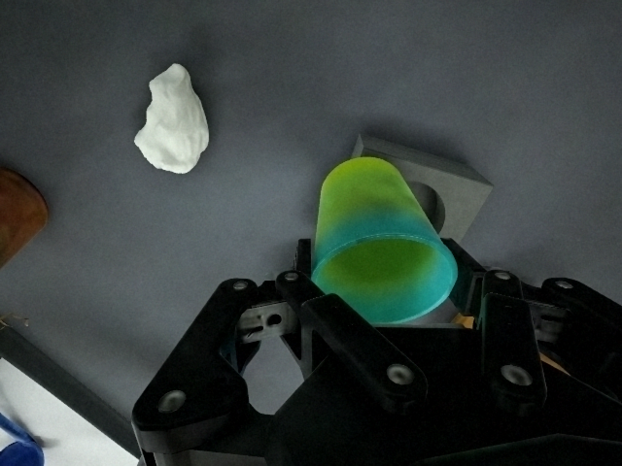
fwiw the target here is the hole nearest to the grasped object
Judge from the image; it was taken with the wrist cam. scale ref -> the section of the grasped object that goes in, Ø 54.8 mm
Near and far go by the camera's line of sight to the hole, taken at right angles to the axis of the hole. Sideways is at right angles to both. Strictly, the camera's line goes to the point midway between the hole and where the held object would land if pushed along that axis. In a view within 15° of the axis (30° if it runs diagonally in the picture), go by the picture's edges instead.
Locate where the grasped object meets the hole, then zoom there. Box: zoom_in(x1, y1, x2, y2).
zoom_in(210, 10, 470, 270)
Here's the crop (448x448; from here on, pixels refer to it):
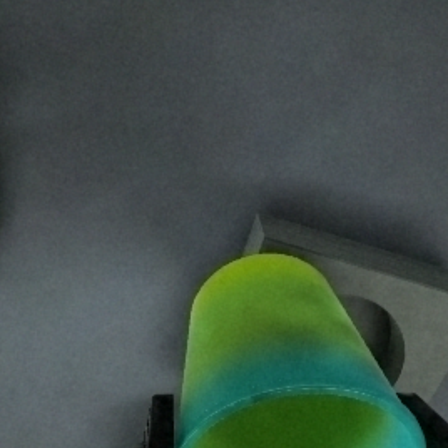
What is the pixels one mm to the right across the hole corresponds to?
2.6
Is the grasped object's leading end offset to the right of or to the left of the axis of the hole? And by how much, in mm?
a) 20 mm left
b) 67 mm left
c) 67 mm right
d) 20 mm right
a
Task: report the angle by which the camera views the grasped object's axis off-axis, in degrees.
36
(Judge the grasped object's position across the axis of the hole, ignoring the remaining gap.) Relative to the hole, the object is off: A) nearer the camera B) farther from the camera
A
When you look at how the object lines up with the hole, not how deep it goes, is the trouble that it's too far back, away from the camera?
No
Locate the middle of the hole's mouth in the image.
(331, 361)
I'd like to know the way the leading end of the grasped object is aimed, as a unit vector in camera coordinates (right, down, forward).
[0.00, -0.67, 0.74]
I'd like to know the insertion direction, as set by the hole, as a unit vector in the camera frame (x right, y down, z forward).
[0.07, -0.49, 0.87]
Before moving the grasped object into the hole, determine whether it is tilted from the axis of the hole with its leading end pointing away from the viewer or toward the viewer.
toward
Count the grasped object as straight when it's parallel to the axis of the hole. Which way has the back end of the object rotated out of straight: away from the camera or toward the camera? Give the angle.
Away from the camera, 13°
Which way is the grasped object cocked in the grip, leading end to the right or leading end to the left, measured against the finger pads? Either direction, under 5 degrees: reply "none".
none
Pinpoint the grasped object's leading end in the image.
(261, 314)
